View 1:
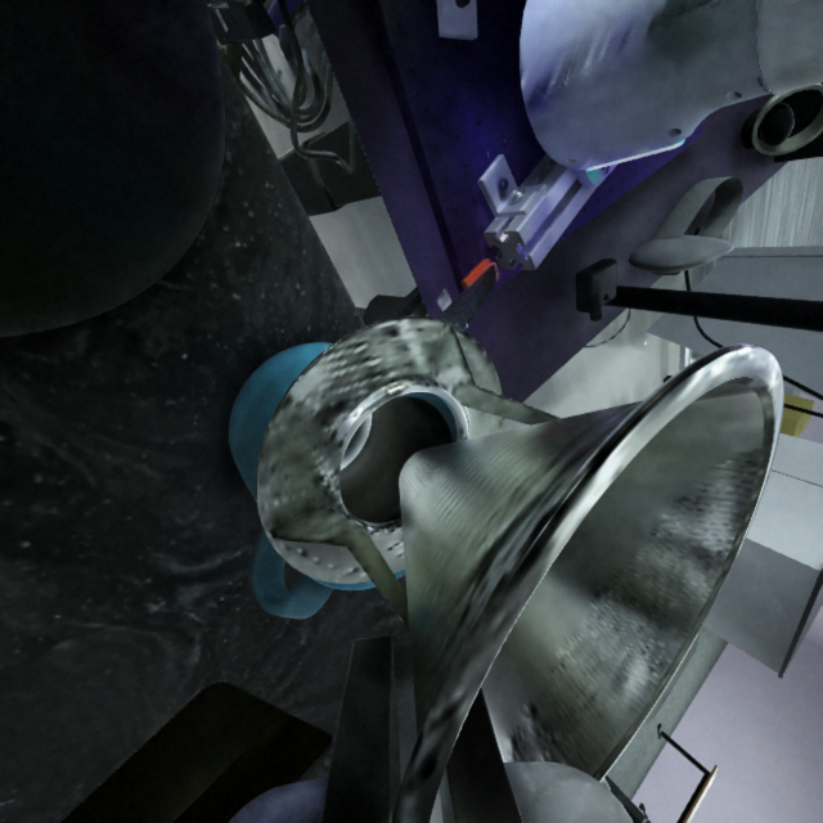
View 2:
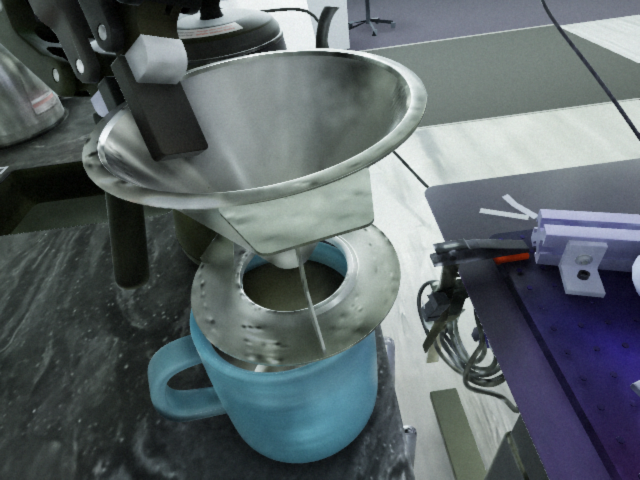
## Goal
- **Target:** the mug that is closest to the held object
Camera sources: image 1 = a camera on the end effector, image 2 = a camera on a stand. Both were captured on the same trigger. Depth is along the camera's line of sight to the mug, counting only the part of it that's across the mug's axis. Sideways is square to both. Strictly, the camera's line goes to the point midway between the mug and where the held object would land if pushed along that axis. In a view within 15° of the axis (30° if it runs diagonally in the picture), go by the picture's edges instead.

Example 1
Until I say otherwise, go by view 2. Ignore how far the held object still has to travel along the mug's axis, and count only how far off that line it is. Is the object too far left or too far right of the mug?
right
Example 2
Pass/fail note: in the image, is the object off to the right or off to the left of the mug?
Off to the right
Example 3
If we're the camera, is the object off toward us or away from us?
away from us
